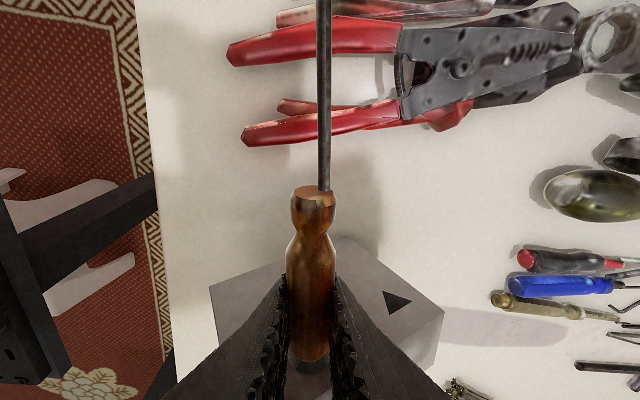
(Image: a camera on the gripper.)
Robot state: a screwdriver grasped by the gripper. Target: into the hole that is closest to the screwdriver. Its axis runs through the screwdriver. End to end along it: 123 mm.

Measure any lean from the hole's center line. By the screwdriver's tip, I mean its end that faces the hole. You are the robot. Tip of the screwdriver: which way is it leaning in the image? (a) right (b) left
b

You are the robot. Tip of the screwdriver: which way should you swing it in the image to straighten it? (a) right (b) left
a

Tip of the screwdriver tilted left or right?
Left
